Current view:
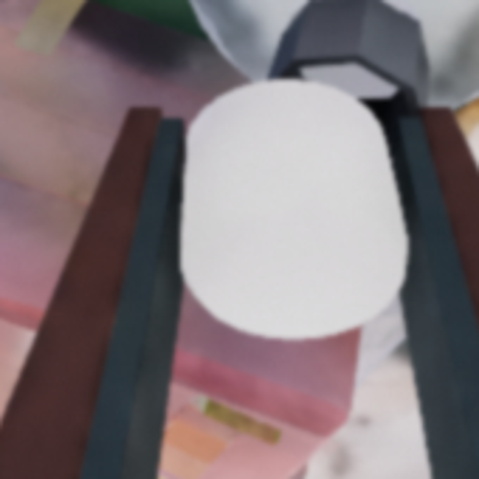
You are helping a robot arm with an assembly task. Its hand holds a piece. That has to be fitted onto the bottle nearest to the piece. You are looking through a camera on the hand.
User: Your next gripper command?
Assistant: Swing the piece's tail end 12° left, pivoting on its leading end. Shift the piece 0.0065 m right and 0.0040 m closer to the camera. Then slide it straight on.
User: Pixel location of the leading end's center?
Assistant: (285, 155)
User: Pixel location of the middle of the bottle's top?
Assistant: (341, 118)
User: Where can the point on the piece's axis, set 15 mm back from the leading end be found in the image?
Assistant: (287, 247)
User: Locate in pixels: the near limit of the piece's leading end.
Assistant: (299, 79)
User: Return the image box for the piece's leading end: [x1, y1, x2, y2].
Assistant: [185, 79, 385, 220]
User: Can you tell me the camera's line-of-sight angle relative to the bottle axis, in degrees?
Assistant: 45°
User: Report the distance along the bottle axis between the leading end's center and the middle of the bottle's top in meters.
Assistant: 0.0057 m
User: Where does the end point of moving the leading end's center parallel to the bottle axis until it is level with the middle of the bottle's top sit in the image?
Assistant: (292, 126)
